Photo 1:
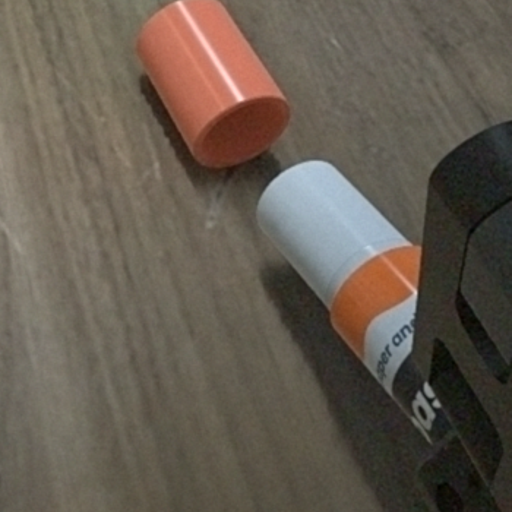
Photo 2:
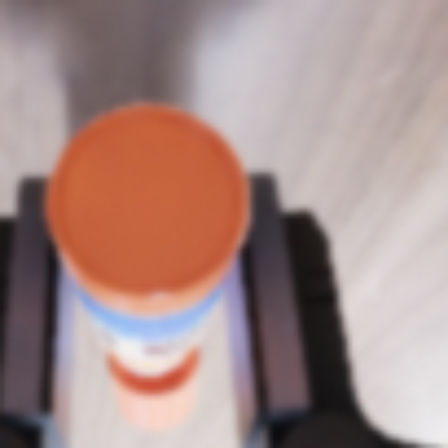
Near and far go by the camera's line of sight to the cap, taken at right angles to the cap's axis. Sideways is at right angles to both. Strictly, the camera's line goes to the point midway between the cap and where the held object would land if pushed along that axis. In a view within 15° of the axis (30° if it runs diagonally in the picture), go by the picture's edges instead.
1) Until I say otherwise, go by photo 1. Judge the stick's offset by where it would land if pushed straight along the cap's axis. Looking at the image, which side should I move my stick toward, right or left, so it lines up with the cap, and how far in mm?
Left, 2.7 mm

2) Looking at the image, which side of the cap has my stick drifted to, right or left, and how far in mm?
Right, 2.7 mm

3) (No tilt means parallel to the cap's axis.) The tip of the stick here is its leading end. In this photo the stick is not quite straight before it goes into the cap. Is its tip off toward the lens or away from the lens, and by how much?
Away from the lens, 11.9°

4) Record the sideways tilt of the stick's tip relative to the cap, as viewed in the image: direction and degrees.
Left, 7.9°

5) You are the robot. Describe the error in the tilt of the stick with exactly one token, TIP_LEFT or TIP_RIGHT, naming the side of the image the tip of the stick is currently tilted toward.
TIP_LEFT

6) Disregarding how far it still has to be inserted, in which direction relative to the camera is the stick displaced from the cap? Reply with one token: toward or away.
toward

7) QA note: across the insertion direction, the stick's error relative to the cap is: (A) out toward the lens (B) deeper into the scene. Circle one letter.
A
